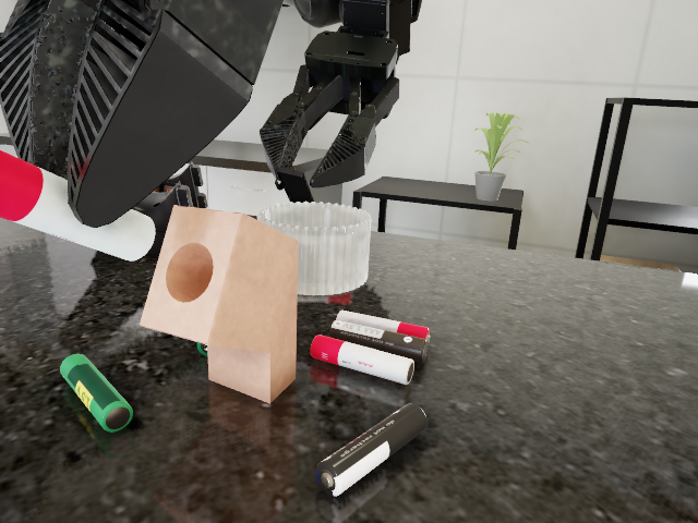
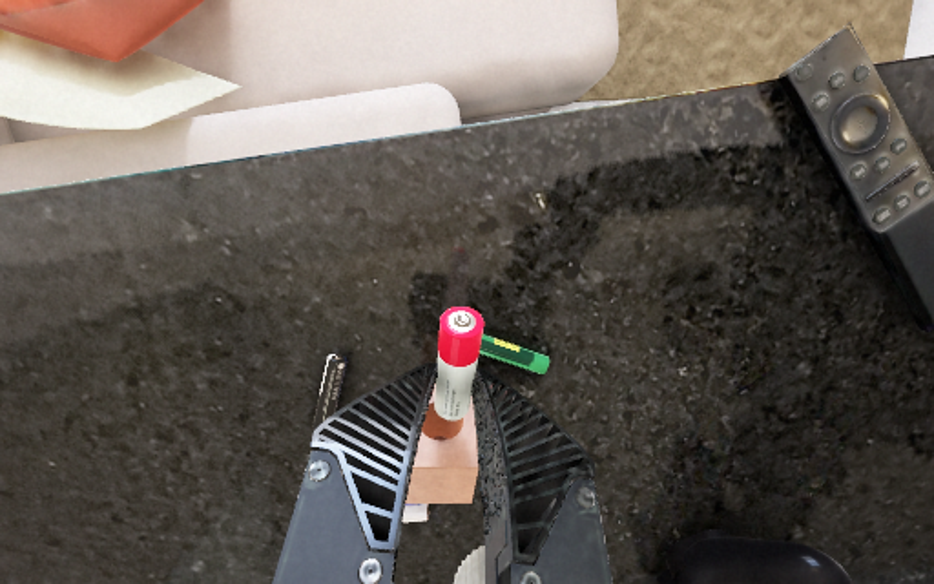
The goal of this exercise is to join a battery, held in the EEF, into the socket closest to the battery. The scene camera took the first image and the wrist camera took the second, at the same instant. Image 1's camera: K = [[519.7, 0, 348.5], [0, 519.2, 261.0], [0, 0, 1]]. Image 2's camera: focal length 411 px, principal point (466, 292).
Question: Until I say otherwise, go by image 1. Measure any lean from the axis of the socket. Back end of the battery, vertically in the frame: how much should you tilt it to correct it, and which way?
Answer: 2.4°, down
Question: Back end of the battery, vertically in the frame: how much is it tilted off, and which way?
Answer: 2.4°, up
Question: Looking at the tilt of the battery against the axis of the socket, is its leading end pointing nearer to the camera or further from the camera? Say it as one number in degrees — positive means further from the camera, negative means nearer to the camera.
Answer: -0.8
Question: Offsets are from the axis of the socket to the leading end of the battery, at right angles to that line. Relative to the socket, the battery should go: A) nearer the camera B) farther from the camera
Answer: A
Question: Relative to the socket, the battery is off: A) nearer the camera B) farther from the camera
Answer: B
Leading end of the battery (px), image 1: (138, 238)
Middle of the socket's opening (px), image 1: (189, 272)
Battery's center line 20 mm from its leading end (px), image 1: (77, 214)
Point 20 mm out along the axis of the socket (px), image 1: (139, 257)
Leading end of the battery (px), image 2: (452, 405)
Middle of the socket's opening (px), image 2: (441, 420)
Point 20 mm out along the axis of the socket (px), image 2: (442, 392)
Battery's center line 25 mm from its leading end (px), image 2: (456, 367)
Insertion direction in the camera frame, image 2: [-0.08, 0.76, 0.65]
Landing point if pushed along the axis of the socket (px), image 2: (449, 431)
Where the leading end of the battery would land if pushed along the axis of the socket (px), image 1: (185, 254)
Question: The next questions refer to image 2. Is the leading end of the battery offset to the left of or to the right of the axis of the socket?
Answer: Right
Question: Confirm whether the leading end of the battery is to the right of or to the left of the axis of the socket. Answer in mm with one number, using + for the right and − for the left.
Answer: 4.1
